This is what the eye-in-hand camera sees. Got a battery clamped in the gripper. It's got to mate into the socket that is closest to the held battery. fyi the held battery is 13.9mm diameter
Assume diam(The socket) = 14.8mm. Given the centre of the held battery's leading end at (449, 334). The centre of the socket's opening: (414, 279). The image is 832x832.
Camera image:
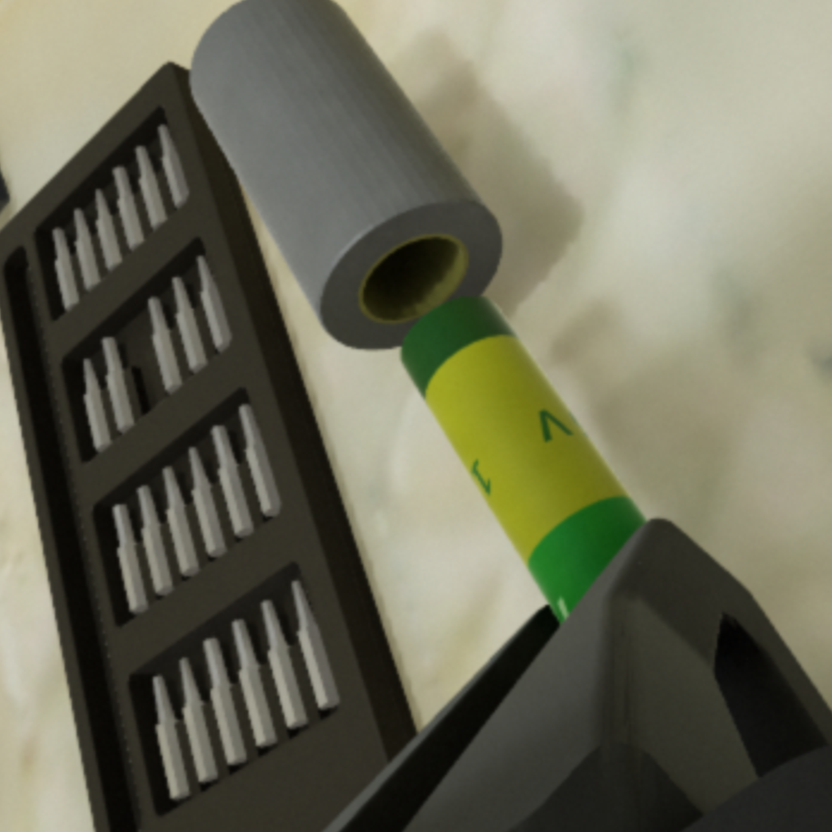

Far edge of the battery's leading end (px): (466, 360)
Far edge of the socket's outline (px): (432, 307)
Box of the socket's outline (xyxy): [362, 237, 464, 320]
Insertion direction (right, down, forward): [-0.49, -0.71, 0.50]
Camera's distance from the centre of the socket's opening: 15.0 cm
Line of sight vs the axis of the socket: 53°
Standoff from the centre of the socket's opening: 13 mm
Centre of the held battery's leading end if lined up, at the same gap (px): (457, 346)
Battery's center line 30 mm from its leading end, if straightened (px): (571, 523)
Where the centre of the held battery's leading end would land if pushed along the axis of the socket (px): (406, 267)

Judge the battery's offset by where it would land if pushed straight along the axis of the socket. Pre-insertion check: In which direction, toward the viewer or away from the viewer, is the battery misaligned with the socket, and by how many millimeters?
Toward the viewer, 3 mm

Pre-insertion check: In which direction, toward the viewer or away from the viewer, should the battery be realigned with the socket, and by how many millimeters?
Away from the viewer, 3 mm

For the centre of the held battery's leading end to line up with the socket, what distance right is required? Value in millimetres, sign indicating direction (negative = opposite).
0
